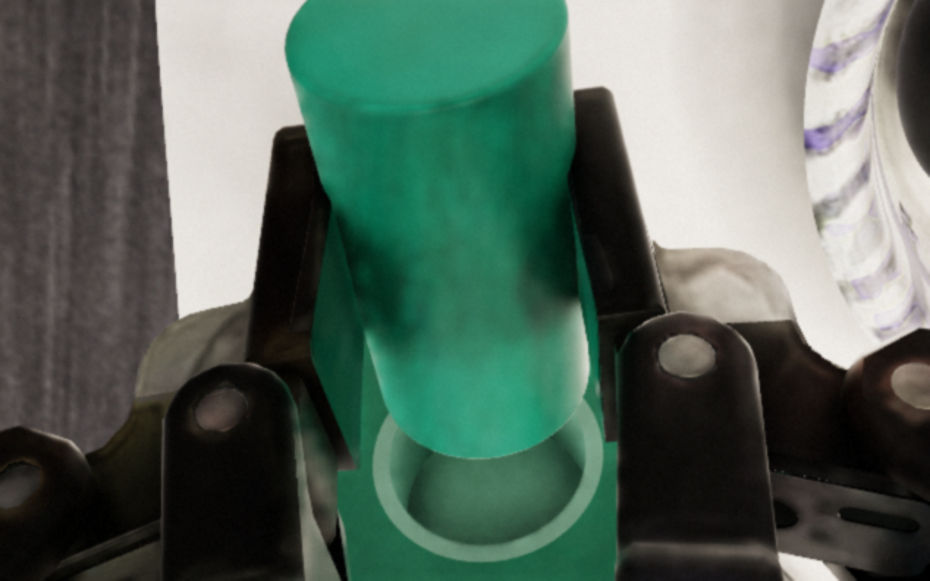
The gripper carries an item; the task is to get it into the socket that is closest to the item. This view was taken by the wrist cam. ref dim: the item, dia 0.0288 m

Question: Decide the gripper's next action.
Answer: Tilt the item's rear end 4 deg nearer to the camera, pivoting on its leading end. Move the item 2.2 mm to the left and 4.9 mm further from the camera. Then slide it straight in.
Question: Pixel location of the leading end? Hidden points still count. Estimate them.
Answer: (484,373)
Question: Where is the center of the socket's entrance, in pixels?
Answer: (486,453)
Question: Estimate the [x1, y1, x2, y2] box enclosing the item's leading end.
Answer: [382, 296, 588, 461]
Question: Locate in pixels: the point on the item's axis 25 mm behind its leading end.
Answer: (463,247)
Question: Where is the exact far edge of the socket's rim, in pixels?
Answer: (470,373)
